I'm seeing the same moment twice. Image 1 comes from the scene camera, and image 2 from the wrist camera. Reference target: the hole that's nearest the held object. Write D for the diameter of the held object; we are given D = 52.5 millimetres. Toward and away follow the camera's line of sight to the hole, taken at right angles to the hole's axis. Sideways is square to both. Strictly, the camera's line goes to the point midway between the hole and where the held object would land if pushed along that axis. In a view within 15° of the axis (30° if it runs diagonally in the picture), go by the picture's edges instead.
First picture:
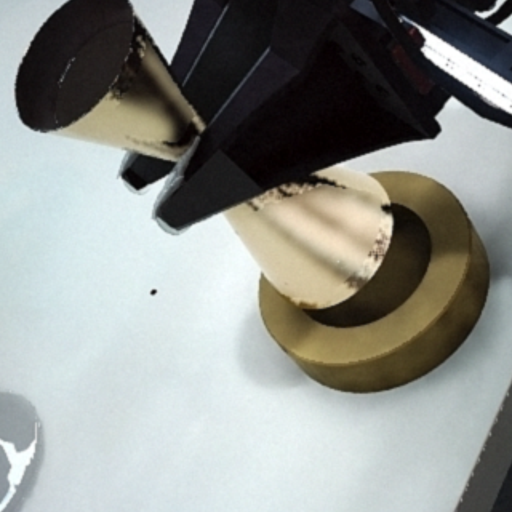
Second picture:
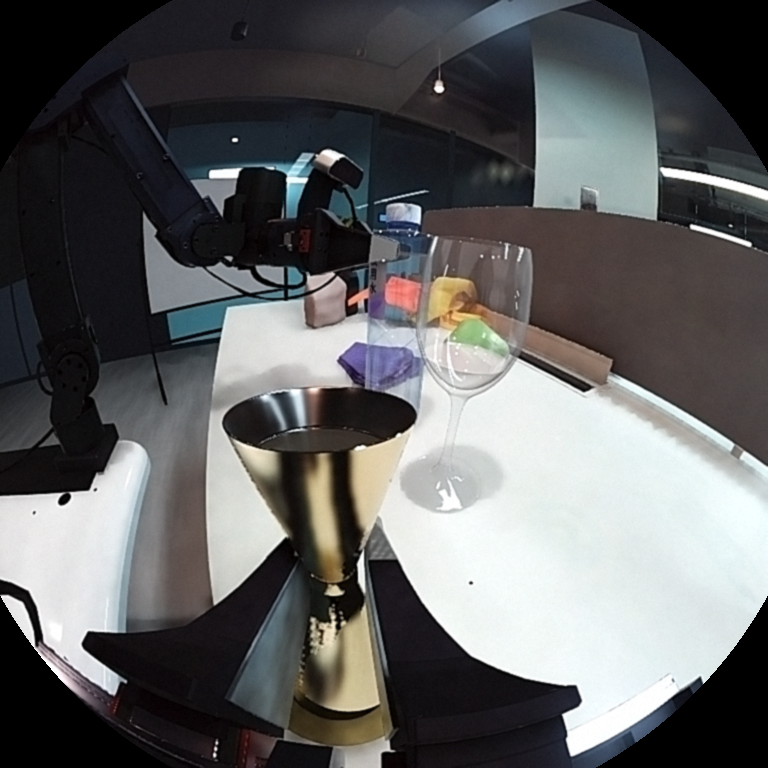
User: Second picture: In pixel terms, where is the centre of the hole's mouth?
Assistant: [337, 673]

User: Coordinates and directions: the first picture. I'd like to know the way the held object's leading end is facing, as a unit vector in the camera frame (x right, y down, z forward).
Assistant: [0.54, 0.36, 0.76]

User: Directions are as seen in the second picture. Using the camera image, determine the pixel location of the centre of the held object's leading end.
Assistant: [347, 662]

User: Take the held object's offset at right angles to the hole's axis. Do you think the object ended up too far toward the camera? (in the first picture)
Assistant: No

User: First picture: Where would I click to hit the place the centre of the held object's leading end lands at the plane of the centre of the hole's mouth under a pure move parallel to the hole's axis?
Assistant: [345, 262]

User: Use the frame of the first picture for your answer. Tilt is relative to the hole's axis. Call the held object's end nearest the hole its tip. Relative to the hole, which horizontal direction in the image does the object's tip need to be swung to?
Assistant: Left

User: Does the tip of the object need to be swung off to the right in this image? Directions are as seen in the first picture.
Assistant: No.

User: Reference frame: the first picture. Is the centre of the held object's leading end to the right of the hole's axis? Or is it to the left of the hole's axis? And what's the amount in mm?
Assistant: Left, 4 mm

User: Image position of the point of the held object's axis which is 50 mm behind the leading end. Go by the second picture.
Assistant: [338, 608]

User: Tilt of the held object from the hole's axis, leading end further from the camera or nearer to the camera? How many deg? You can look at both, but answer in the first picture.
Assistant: Further, 4 degrees

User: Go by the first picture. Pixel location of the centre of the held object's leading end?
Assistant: [327, 238]

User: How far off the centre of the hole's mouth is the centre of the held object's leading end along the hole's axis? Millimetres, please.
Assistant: 15 mm

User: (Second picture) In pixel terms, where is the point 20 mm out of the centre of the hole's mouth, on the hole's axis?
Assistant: [334, 666]

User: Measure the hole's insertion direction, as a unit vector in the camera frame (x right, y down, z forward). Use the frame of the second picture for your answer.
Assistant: [-0.05, 0.90, 0.43]

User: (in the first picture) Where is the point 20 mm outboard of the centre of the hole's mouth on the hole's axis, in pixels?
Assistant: [337, 231]

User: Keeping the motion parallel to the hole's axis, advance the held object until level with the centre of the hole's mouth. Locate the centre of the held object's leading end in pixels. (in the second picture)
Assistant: [348, 667]

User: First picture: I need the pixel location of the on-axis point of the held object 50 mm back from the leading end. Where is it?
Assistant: [240, 176]

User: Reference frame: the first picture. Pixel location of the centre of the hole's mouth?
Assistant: [360, 262]

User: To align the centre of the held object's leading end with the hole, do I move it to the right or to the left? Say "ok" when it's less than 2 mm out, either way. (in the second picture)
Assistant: Left

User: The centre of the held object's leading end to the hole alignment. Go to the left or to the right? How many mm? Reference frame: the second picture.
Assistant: Left, 5 mm
